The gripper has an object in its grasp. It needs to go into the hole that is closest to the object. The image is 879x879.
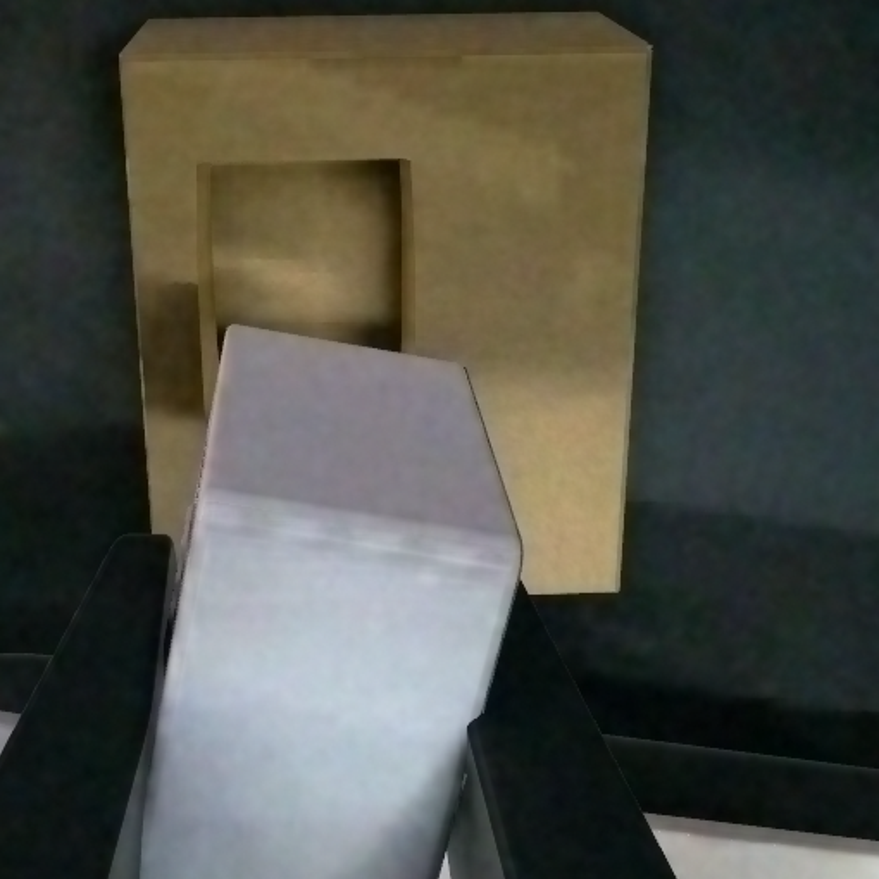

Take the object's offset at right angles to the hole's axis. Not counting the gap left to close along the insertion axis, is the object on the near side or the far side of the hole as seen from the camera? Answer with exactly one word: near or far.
far
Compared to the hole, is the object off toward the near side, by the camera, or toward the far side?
Toward the far side, 9 mm.
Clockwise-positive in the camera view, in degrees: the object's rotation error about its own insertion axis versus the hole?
12°
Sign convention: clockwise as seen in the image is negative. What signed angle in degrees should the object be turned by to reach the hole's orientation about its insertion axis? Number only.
12
